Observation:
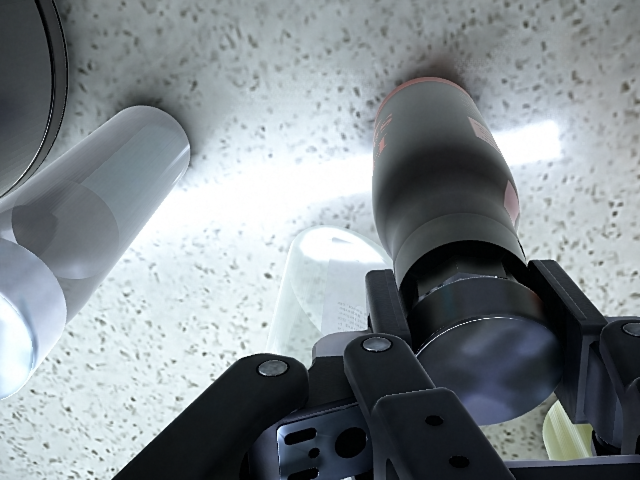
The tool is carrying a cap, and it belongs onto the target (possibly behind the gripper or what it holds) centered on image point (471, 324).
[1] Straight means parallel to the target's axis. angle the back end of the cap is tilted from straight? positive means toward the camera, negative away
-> -11°
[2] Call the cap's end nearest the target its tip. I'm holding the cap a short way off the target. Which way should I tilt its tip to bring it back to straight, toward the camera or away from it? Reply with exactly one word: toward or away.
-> away
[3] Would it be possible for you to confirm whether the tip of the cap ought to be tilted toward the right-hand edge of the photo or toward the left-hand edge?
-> It ought to be tilted toward the right-hand edge.
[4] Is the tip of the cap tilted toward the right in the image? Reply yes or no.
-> no
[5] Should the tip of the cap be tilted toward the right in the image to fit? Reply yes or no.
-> yes
